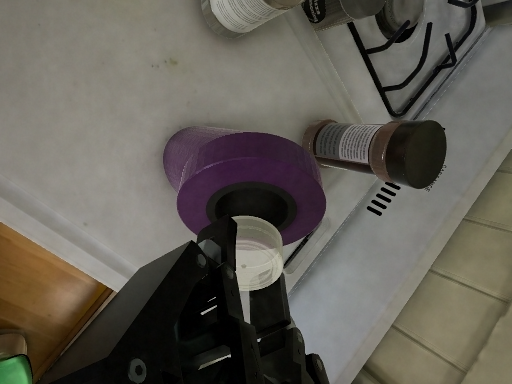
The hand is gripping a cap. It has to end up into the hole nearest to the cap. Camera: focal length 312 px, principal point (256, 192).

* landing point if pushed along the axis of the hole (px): (246, 213)
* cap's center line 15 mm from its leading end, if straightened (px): (245, 266)
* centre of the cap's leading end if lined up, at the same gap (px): (251, 242)
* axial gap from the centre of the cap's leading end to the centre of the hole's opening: 22.7 mm
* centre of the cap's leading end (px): (245, 243)
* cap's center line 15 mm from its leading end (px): (244, 262)
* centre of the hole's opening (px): (251, 212)
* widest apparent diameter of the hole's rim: 74 px
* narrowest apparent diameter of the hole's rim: 46 px

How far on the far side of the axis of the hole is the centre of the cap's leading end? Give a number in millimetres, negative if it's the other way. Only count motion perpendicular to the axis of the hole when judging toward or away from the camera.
0.8

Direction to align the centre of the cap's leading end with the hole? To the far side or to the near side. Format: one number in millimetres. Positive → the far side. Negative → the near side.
-0.8
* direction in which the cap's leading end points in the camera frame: [0.03, -0.59, 0.81]

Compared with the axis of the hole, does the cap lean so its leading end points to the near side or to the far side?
far side

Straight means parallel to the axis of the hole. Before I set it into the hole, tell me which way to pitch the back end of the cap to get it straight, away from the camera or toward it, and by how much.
Away from the camera by 12°
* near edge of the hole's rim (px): (252, 187)
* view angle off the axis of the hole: 52°
